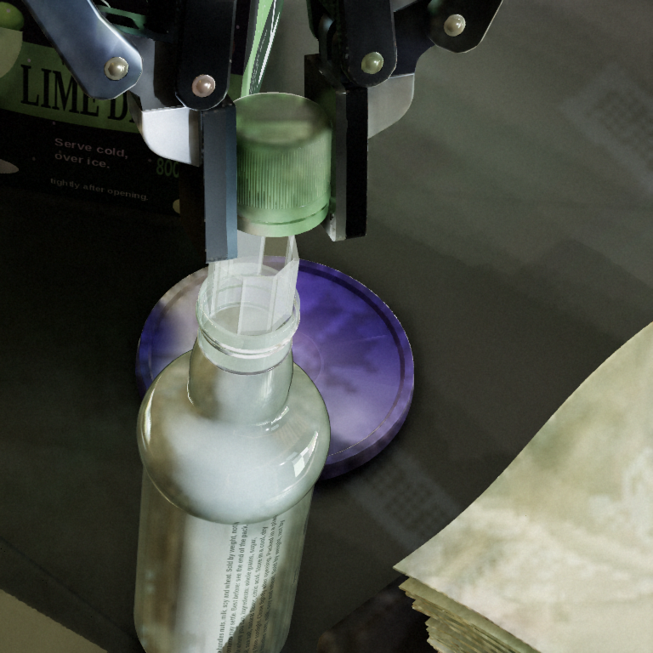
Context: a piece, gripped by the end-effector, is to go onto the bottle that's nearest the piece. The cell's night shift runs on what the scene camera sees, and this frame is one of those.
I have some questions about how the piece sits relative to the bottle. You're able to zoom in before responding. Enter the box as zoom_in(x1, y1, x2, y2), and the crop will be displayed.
zoom_in(150, 60, 380, 290)
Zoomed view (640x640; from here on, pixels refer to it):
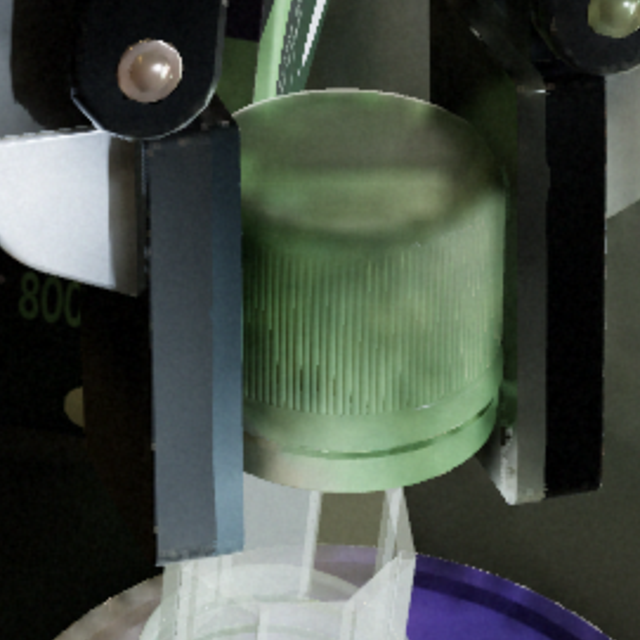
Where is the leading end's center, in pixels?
[342, 408]
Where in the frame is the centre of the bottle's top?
[293, 526]
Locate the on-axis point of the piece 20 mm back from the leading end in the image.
[345, 193]
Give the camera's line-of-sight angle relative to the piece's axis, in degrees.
57°
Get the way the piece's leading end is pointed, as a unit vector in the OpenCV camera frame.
[-0.03, 0.81, 0.58]
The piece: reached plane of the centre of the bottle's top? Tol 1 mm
no
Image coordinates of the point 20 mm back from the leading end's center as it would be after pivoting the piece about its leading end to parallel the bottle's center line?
[364, 232]
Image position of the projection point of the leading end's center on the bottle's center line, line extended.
[305, 418]
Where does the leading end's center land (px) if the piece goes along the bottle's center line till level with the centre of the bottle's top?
[329, 517]
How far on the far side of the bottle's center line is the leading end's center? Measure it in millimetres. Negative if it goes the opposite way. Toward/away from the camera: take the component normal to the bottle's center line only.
1.6
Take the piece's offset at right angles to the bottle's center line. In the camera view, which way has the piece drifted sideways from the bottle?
To the right
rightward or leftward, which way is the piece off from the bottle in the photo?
rightward
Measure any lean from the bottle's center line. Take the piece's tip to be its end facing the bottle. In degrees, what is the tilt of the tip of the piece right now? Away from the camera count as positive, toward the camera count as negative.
-14°
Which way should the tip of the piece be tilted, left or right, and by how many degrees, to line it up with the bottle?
Left, 5 degrees
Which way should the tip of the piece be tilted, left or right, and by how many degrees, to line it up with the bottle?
Left, 5 degrees
